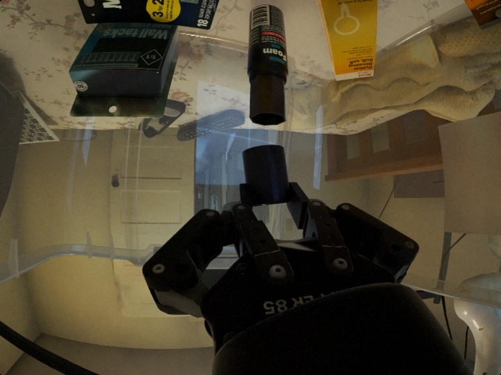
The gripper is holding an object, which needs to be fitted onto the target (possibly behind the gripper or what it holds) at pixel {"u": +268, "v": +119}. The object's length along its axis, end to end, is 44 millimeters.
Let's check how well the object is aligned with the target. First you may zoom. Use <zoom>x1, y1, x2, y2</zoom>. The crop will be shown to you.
<zoom>190, 80, 330, 220</zoom>
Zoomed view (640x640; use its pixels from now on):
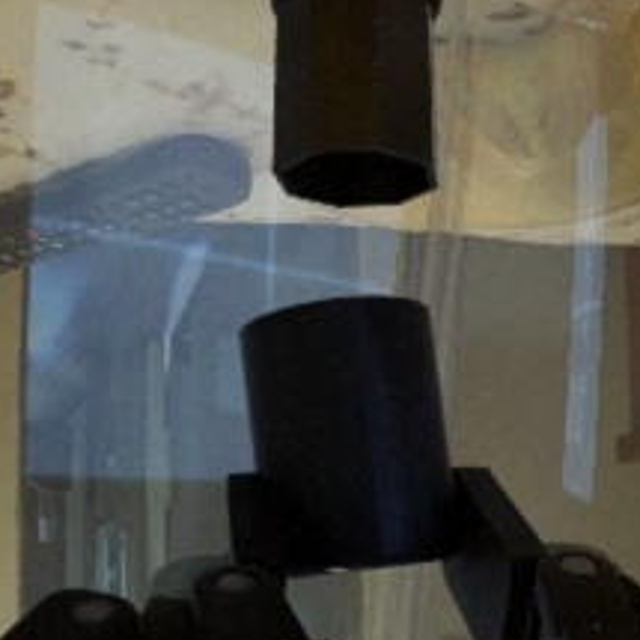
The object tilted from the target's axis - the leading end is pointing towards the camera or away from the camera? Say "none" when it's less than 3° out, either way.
none
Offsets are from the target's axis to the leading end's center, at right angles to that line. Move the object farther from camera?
No
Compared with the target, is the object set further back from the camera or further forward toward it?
Further back
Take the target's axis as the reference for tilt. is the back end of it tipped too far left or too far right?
right
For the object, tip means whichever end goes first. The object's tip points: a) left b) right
a
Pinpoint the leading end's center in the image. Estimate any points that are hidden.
(334, 323)
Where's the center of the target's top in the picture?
(356, 179)
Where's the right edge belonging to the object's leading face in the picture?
(429, 312)
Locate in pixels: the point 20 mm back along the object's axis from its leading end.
(348, 433)
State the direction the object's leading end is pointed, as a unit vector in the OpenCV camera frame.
[-0.12, -0.99, 0.08]
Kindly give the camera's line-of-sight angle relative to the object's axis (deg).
76
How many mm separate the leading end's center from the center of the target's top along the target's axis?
22.1 mm
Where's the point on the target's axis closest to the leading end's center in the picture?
(356, 304)
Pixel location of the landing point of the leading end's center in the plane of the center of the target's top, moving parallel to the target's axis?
(334, 207)
